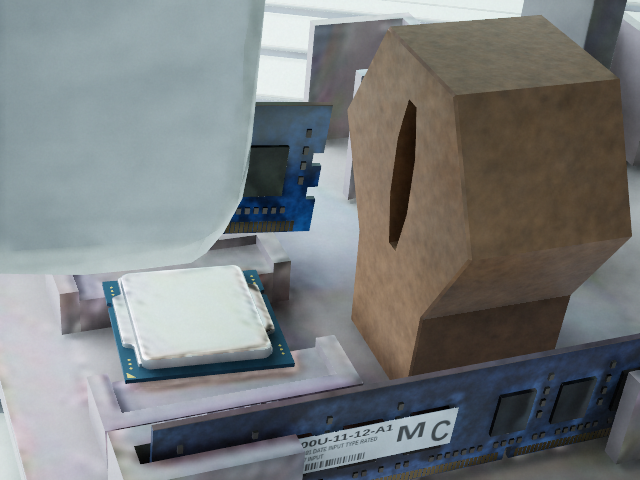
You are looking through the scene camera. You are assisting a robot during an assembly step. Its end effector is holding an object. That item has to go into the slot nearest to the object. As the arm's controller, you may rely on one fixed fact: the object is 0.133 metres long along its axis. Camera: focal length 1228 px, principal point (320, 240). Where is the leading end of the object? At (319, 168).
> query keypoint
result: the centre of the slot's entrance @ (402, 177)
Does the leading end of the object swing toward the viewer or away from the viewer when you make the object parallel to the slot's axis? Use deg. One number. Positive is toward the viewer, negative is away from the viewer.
0
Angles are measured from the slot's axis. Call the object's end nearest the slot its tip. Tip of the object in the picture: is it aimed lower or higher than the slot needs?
lower
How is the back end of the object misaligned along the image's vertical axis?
Tilted up
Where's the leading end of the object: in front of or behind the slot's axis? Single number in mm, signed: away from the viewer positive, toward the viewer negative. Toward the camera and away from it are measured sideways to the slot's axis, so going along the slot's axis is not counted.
-2.6
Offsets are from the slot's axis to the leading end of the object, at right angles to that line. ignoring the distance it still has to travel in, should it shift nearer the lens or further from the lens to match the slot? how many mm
further from the lens, 2.6 mm
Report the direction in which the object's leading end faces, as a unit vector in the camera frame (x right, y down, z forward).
[0.94, -0.03, 0.34]
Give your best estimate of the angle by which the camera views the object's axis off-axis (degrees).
70°
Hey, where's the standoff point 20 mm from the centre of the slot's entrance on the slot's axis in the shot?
(315, 188)
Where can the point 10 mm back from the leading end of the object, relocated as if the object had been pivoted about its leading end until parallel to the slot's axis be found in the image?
(274, 173)
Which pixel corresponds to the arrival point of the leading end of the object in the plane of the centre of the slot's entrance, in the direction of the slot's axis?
(404, 158)
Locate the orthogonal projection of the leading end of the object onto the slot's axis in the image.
(317, 188)
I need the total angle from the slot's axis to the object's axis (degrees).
6°
